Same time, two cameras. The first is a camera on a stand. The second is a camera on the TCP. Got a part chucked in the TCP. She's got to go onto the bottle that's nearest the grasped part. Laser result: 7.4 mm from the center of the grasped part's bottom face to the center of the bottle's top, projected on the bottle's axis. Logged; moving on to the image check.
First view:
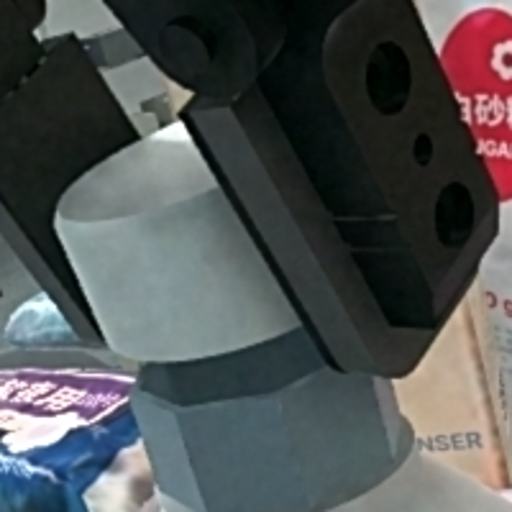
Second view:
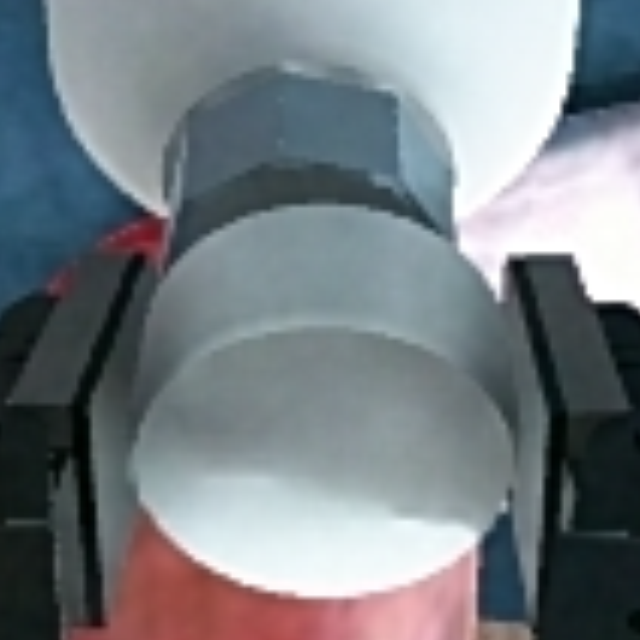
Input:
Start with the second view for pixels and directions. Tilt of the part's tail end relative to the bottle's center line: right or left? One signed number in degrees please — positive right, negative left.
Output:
-1
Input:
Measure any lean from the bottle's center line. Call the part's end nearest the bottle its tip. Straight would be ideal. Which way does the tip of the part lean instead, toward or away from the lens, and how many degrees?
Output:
Away from the lens, 6°
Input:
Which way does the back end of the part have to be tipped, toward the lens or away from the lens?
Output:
Away from the lens
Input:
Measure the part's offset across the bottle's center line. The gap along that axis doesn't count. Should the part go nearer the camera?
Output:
Yes
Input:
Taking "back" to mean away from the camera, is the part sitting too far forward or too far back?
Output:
too far back
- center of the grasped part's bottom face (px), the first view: (243, 282)
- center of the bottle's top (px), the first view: (248, 353)
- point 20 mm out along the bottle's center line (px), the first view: (202, 196)
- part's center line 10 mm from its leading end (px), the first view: (215, 208)
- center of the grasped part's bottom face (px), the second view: (325, 353)
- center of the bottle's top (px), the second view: (307, 272)
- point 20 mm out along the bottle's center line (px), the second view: (305, 419)
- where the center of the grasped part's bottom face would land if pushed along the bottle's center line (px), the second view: (325, 302)
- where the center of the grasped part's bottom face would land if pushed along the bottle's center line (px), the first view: (259, 338)
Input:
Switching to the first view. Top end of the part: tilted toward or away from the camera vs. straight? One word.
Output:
toward
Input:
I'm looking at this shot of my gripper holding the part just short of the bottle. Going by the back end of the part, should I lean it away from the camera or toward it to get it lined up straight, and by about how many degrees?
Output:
Away from the camera, 5°
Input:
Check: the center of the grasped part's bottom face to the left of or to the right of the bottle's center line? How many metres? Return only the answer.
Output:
0.0018 m right
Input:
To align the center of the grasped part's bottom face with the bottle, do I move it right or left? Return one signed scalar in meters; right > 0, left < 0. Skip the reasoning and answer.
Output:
-0.0018
